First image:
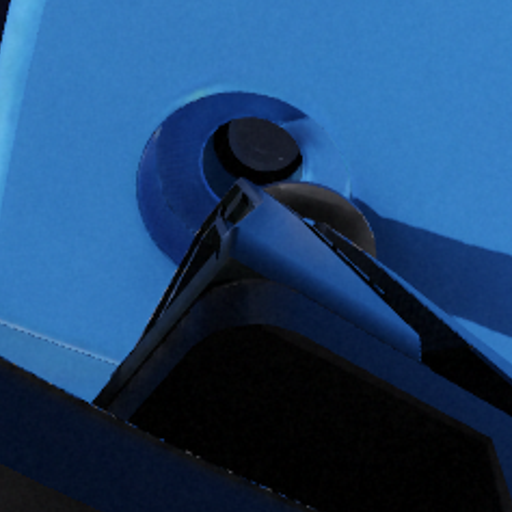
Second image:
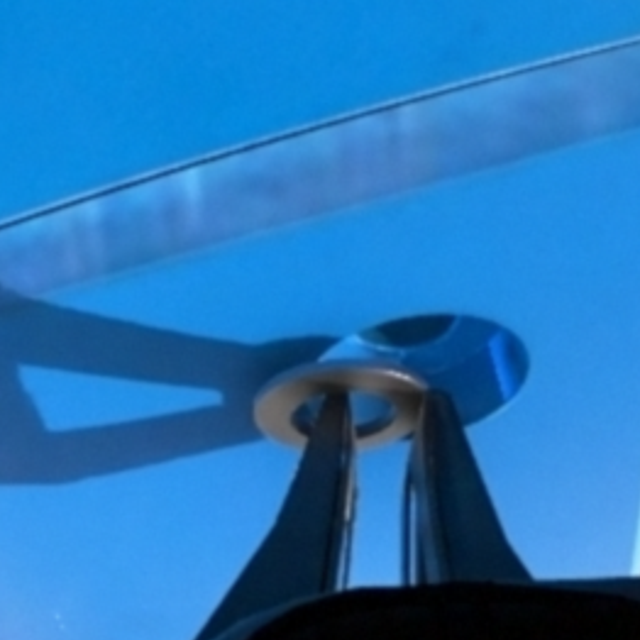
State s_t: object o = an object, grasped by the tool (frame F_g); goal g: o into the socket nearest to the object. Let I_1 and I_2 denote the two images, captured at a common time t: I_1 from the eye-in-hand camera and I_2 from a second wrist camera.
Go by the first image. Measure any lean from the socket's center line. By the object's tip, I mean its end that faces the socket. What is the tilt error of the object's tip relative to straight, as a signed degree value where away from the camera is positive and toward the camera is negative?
+3°
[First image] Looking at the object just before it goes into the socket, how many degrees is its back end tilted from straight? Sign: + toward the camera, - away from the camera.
+3°
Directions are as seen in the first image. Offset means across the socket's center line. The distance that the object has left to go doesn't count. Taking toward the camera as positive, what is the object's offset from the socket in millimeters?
-7.6 mm
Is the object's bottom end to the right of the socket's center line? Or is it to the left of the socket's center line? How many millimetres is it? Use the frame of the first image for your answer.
11.8 mm right
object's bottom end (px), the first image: (294, 255)
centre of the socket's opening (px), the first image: (242, 196)
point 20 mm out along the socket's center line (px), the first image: (226, 246)
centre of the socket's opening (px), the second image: (418, 385)
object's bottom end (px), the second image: (342, 403)
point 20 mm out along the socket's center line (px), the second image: (438, 486)
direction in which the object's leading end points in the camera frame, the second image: [-0.14, -0.72, 0.68]
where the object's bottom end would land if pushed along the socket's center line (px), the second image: (340, 385)
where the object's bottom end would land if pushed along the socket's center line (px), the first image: (296, 246)
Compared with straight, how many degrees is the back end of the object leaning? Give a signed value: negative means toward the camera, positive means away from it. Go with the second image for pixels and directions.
+3°
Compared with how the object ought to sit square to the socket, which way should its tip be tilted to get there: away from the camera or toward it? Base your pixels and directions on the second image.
Away from the camera
